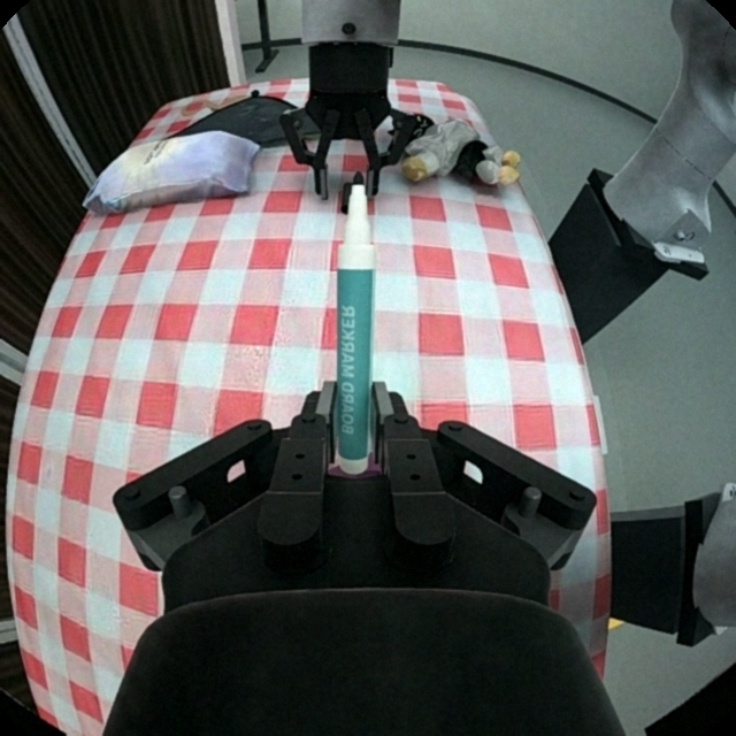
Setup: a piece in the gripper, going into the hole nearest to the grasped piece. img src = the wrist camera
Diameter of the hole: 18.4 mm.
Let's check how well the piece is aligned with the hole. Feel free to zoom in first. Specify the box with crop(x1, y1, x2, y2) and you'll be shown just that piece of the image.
crop(280, 340, 460, 520)
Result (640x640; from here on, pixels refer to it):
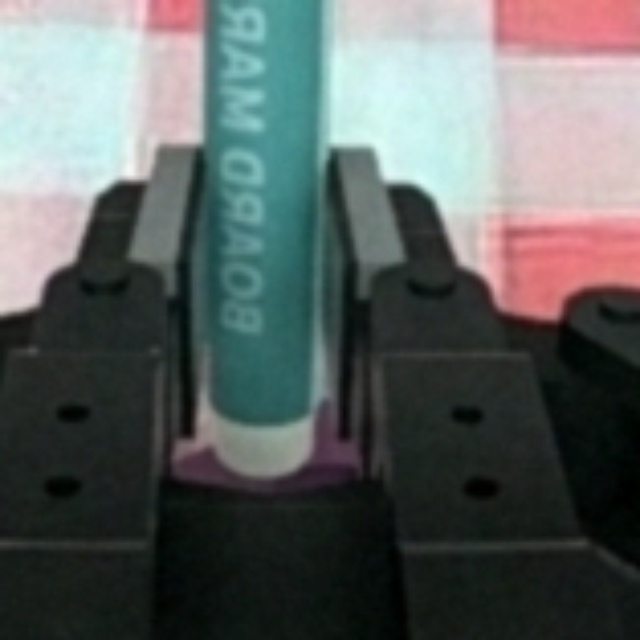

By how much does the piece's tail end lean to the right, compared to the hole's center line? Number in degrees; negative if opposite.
0.5

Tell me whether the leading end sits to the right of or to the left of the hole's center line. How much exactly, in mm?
left, 10.1 mm

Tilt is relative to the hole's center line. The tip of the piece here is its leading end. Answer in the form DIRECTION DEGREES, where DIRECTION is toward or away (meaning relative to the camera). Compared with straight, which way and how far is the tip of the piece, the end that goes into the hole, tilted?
away 13.5

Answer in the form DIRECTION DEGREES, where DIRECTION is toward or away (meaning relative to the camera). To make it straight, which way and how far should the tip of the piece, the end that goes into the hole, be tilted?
toward 13.5

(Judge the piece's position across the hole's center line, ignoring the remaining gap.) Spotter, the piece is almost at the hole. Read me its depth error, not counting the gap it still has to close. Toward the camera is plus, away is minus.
+2.7 mm

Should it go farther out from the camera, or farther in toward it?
Farther out from the camera, 2.7 mm.
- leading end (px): [263, 451]
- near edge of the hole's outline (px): [334, 517]
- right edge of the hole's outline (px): [395, 489]
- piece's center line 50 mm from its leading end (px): [266, 125]
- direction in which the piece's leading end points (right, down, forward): [-0.03, 0.94, 0.35]
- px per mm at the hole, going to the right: 6.8
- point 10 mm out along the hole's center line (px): [334, 427]
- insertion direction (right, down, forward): [-0.02, 0.99, 0.13]
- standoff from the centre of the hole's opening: 7.1 mm
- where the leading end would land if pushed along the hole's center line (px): [263, 496]
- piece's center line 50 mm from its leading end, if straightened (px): [266, 101]
